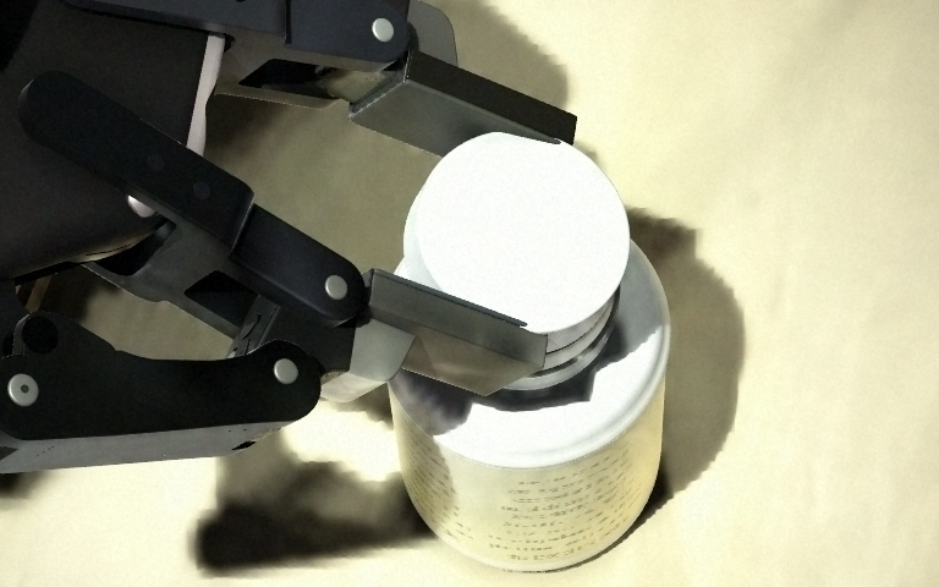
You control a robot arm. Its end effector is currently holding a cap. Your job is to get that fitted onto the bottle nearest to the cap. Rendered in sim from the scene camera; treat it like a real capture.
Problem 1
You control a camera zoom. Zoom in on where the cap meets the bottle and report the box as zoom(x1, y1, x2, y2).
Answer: zoom(270, 70, 670, 470)
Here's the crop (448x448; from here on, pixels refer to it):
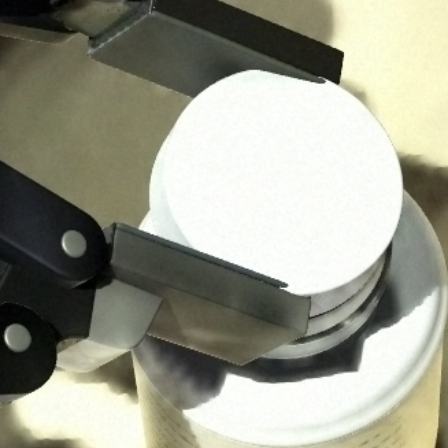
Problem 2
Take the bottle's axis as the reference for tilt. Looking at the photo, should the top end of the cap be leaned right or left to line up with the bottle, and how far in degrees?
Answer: Left, 14°
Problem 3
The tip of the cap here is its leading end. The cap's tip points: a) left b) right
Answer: a
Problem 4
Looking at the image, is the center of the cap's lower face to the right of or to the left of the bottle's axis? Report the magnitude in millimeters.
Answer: Left, 1.8 mm
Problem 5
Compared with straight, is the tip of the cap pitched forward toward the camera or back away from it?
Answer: The tip is pitched back away from the camera.
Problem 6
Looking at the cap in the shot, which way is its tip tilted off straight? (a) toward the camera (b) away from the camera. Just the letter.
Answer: b
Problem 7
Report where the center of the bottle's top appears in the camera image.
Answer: (282, 226)
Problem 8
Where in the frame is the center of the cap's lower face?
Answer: (269, 205)
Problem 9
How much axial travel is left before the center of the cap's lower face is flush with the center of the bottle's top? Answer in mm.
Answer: 8.5 mm
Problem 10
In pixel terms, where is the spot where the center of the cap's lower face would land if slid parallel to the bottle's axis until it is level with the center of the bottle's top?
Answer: (271, 226)
